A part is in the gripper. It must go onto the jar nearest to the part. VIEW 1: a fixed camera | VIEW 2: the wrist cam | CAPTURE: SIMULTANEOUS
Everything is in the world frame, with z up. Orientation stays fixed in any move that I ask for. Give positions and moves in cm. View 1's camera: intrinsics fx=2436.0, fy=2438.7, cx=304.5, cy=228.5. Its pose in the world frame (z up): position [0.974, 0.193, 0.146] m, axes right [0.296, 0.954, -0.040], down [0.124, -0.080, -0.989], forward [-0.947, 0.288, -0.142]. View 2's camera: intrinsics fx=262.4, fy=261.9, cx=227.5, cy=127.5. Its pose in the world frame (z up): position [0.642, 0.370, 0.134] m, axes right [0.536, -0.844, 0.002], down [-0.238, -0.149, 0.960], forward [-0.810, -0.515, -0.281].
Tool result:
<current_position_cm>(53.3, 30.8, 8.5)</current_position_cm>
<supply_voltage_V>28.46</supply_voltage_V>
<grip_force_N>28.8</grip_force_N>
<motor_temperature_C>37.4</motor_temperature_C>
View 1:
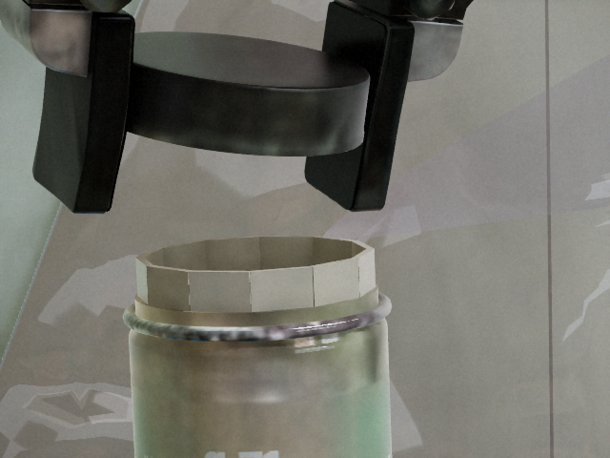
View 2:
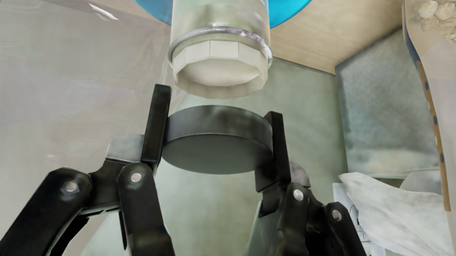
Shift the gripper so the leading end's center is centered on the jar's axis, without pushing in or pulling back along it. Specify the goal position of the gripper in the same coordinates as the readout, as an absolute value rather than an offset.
(53.9, 31.0, 8.5)
